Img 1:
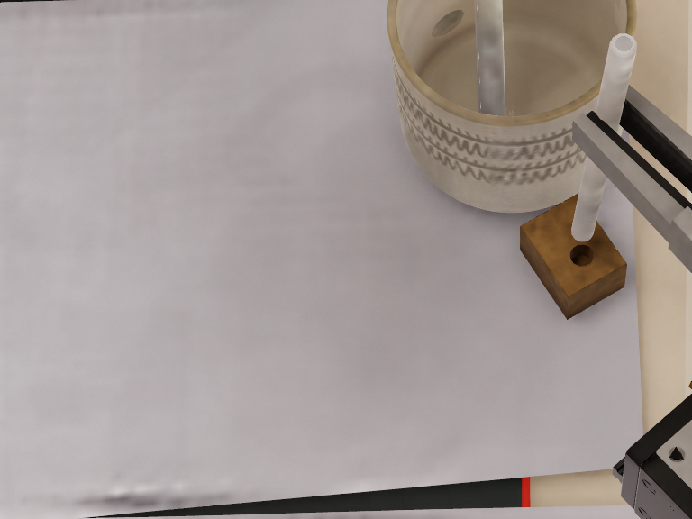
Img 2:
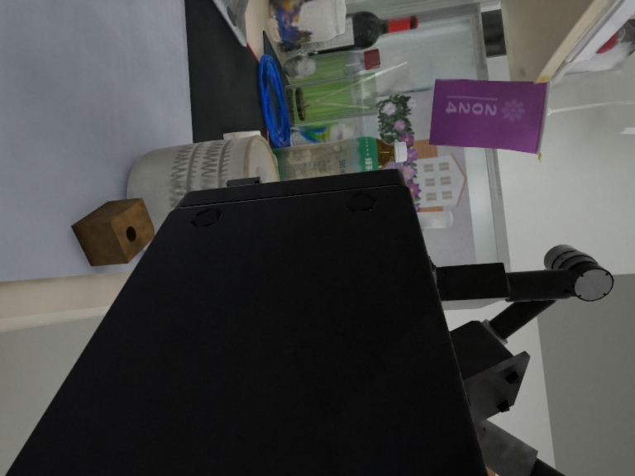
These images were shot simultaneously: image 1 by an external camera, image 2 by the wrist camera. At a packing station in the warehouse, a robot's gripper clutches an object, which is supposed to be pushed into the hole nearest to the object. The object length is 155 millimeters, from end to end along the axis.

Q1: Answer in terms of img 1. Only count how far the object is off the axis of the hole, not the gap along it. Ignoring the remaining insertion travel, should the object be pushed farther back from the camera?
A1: No.

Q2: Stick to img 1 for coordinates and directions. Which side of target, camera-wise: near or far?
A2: Far.

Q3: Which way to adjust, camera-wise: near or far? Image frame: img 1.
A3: Near.

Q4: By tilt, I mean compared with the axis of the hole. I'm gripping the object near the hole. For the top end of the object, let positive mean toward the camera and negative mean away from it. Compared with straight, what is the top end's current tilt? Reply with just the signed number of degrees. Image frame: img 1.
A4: 2.6

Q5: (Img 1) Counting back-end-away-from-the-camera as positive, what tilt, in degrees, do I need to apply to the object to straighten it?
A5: 2.6 degrees

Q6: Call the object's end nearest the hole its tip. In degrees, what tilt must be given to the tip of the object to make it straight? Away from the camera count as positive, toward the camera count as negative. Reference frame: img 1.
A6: -2.6°

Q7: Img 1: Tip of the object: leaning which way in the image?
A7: Left

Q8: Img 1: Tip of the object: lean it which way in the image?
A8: Right
